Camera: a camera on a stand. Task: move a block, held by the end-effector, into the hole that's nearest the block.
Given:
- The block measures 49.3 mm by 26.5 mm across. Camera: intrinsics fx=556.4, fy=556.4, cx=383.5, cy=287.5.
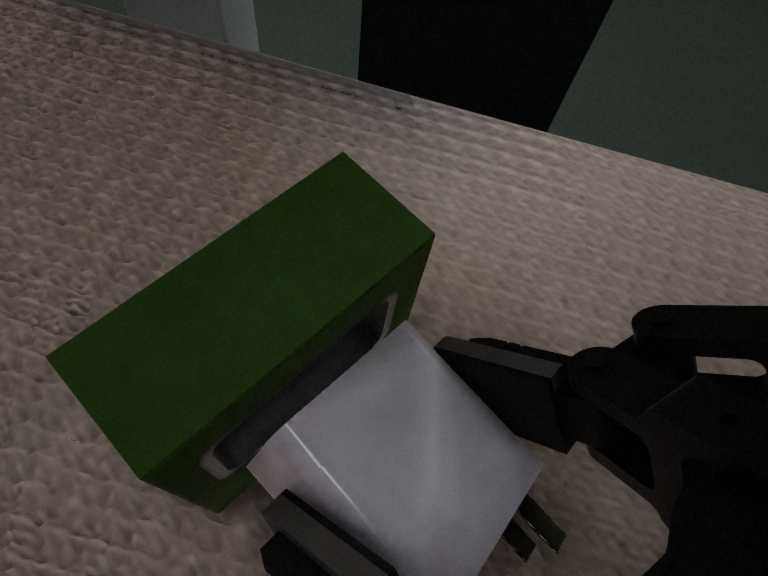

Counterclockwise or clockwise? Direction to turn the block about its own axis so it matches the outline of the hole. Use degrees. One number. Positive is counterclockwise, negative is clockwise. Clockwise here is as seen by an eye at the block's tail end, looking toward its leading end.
20

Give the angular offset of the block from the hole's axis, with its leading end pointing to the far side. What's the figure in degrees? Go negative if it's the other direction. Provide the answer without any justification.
-8

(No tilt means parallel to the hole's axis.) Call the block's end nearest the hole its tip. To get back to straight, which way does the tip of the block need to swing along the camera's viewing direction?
Away from the camera

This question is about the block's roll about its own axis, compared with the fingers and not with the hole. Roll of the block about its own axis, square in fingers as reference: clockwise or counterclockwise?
clockwise

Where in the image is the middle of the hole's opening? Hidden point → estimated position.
[308, 386]

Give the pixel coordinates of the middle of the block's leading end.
[330, 389]

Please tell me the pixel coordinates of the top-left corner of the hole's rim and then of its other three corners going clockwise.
[208, 451], [390, 295], [380, 340], [231, 472]

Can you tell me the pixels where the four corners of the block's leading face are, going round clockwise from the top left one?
[273, 433], [411, 314], [370, 359], [242, 471]

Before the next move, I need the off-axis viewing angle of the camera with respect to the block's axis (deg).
87°

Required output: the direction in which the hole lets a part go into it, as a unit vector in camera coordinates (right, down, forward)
[-0.70, -0.67, 0.26]

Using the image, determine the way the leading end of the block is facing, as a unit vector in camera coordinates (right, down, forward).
[-0.68, -0.72, 0.12]

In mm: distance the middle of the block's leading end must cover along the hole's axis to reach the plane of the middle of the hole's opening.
4 mm

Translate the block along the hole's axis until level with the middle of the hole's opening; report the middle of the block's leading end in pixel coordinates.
[319, 377]
